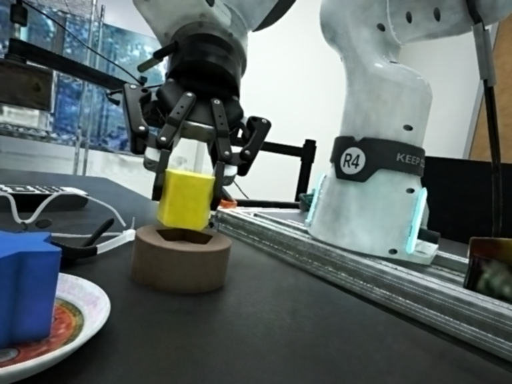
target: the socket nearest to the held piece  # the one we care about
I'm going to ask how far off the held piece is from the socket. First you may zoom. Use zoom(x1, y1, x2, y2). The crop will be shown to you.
zoom(130, 140, 260, 270)
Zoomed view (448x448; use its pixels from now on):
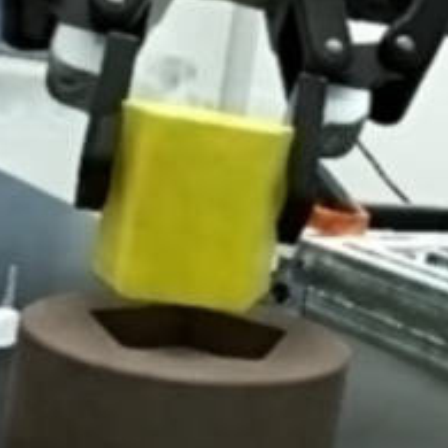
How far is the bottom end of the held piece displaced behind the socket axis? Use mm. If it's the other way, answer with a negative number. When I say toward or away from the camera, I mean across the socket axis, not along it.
2
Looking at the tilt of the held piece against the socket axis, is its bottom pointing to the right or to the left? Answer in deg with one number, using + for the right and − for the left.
-0.9
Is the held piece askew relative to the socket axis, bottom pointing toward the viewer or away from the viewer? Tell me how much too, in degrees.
0.3° toward
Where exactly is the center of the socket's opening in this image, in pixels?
(191, 329)
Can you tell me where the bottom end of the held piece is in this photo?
(182, 286)
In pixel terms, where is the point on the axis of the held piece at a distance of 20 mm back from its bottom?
(196, 200)
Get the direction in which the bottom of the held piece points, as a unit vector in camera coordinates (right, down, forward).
[-0.18, 0.98, 0.09]
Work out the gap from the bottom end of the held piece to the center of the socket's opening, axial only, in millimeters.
9
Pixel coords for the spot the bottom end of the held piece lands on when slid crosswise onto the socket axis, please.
(197, 290)
